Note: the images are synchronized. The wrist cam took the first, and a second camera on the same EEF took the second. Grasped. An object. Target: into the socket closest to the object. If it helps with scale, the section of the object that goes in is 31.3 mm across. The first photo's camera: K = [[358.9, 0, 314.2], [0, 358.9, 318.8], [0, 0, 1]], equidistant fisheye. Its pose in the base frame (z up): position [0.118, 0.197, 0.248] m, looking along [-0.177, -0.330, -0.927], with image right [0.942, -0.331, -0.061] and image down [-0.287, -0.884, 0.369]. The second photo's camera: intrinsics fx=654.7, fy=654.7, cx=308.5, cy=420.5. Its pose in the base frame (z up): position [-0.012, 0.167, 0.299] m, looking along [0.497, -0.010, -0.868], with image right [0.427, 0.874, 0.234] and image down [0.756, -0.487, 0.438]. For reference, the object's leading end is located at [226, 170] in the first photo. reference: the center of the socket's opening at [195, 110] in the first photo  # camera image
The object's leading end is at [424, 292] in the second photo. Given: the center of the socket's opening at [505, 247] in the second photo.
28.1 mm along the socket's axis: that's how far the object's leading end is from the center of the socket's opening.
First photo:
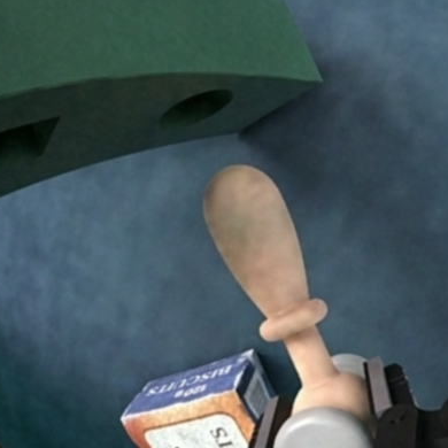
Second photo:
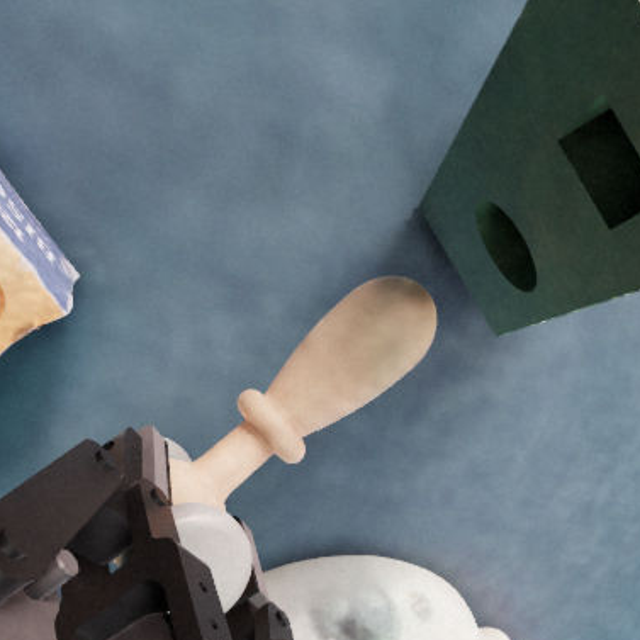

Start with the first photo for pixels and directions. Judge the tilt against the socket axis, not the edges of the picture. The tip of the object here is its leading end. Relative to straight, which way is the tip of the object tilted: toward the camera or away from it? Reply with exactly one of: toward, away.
away
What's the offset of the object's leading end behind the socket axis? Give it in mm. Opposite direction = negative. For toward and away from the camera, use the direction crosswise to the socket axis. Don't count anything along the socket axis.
4.2
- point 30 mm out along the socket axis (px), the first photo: [222, 175]
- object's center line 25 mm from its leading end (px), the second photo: [368, 341]
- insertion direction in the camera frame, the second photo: [0.86, -0.52, -0.03]
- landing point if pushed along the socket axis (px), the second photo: [499, 247]
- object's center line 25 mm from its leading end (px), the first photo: [250, 223]
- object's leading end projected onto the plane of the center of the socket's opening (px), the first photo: [201, 111]
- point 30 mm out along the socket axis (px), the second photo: [423, 297]
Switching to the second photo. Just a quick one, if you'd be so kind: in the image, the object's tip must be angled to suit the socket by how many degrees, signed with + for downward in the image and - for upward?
+9°
